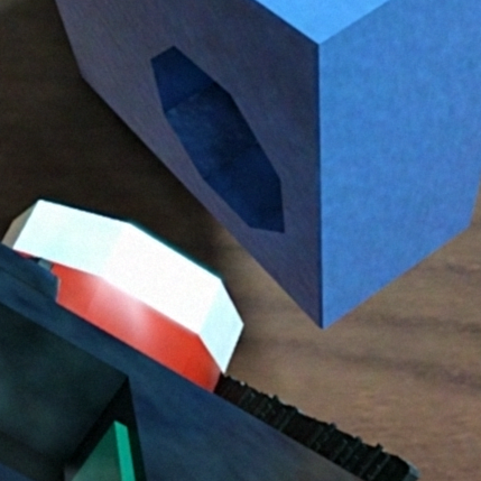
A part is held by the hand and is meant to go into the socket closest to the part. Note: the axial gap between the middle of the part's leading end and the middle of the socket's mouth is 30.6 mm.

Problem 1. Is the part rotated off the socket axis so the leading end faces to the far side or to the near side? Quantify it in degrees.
14 degrees to the far side

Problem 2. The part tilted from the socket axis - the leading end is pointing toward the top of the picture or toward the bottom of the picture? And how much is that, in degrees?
29 degrees up

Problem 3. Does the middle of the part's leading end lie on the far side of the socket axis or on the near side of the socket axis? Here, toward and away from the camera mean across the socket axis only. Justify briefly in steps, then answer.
Leading end at x=125, y=269, socket at x=214, y=142
Gap along the axis ≈ 30.6 mm
Pushed straight in, it lands at x=266, y=176
Its miss has a component of 24.4 px to the near side
Scale that way ≈ 1.75 px/mm
Offset = 24.4 / 1.75 = 13.9 mm
=> Near side
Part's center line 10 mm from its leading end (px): x=100, y=321
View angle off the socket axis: 72 degrees
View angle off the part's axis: 73 degrees
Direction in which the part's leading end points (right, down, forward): [0.43, -0.81, 0.39]
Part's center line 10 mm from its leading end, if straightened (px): x=76, y=301
